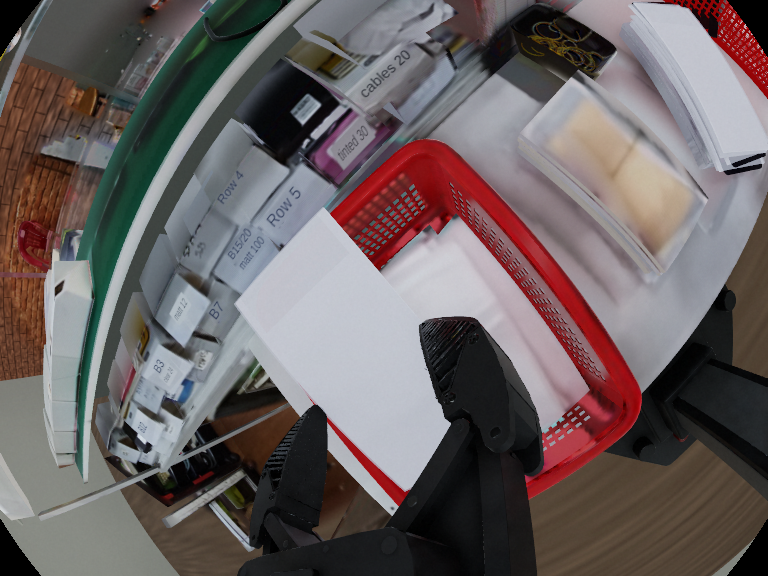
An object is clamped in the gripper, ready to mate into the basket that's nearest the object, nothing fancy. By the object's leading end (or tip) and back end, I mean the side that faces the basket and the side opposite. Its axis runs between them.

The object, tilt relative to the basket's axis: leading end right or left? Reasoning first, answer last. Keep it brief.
Leading end at (368, 371)
10 mm back along its center line: (363, 378)
If it were straight, that would be at (361, 375)
The difference has a component of 2.2 px right
At about 1.66 px/mm, that's 2.2 / 1.66 = 1.3 mm
Its back end leans asin(1.3 / 10) = 7° that way, so its leading end points left
=> Left

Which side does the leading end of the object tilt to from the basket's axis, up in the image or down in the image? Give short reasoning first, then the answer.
Leading end at (368, 371)
10 mm back along its center line: (363, 378)
If it were straight, that would be at (361, 375)
The difference has a component of 2.4 px down in the image
At about 1.69 px/mm, that's 2.4 / 1.69 = 1.4 mm
Its back end leans asin(1.4 / 10) = 8° that way, so its leading end points up in the image
=> Up

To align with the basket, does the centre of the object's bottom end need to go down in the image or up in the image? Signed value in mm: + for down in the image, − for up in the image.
-3.4

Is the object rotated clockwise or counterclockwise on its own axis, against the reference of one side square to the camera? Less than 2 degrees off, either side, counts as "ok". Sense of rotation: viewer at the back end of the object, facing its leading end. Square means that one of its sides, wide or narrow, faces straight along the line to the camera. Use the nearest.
Clockwise
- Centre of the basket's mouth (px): (439, 362)
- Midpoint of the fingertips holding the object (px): (368, 359)
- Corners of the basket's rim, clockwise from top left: (263, 304), (425, 146), (635, 410), (437, 530)
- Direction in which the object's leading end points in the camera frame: [0.19, -0.15, 0.97]
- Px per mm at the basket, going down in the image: 1.6
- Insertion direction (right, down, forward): [0.33, 0.00, 0.95]
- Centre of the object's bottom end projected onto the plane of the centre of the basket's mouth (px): (378, 363)
